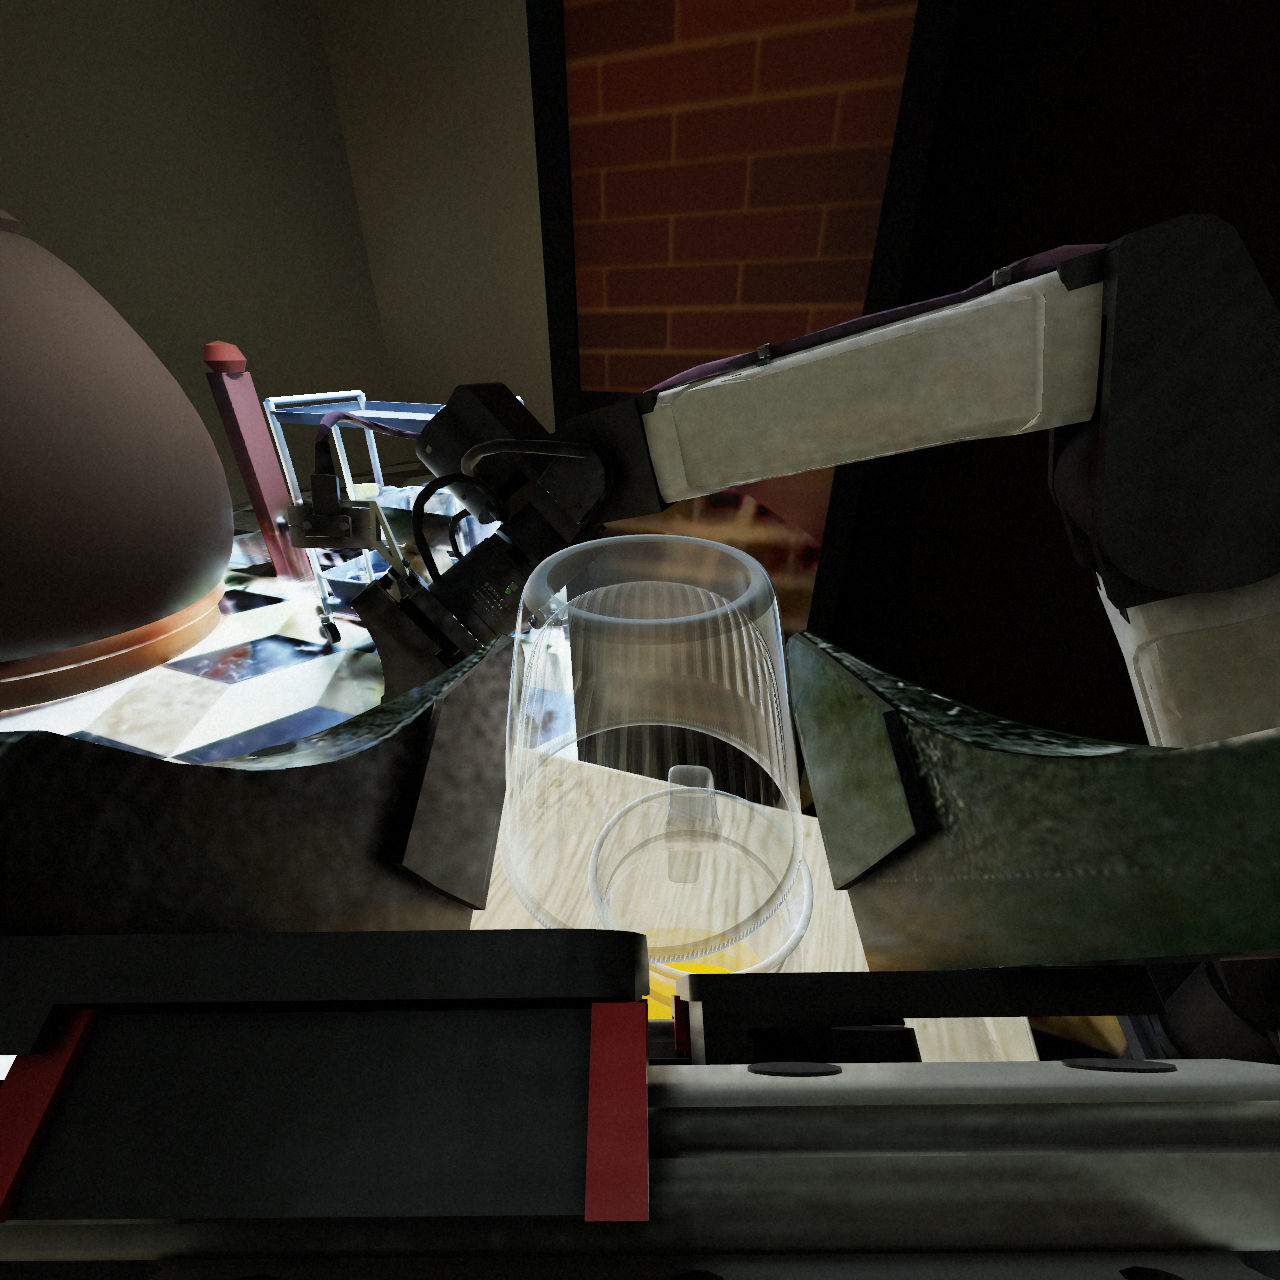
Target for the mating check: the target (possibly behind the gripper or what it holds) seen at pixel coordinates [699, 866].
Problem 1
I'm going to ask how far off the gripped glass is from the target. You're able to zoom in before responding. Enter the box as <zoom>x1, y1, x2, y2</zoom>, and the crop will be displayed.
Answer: <zoom>280, 460, 950, 1130</zoom>
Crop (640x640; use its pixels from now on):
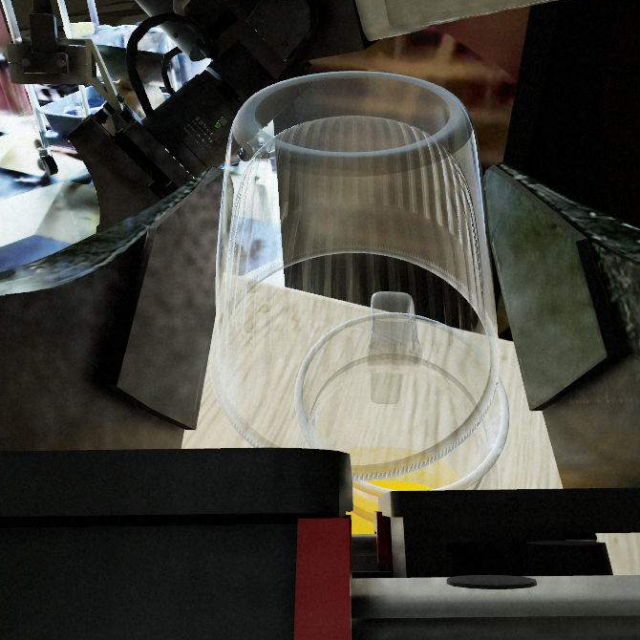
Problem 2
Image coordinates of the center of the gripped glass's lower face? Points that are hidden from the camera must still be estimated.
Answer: (353, 338)
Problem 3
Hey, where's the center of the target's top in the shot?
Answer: (400, 388)
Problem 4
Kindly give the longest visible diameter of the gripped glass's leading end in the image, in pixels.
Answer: 289 px
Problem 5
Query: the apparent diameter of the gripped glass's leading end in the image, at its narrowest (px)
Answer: 233 px
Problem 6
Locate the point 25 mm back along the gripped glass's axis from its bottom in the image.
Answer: (353, 277)
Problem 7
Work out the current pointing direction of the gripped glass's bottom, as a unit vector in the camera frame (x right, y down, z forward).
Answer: [0.02, 0.87, 0.50]
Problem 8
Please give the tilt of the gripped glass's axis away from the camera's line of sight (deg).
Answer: 42.0 degrees
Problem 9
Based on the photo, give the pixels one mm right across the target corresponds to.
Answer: 2.8
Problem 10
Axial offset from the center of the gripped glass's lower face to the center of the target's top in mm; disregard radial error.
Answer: 32 mm
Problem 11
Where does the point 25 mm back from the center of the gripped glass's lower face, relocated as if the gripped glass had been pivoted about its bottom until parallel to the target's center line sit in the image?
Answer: (355, 277)
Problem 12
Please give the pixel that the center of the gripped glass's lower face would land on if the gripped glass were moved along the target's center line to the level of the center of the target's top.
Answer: (352, 405)
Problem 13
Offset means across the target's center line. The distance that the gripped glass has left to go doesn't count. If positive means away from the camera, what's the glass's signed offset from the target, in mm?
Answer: -9 mm
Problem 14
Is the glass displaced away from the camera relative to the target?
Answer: No
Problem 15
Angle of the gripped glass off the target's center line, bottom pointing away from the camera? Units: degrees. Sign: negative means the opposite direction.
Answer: +0.8
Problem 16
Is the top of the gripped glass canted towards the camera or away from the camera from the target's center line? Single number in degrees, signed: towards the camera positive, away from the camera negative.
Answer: +0.8
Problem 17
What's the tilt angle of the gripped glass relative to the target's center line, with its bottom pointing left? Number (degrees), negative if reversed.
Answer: -1.0
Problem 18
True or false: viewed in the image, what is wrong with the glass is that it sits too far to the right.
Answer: False
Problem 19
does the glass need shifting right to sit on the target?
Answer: yes
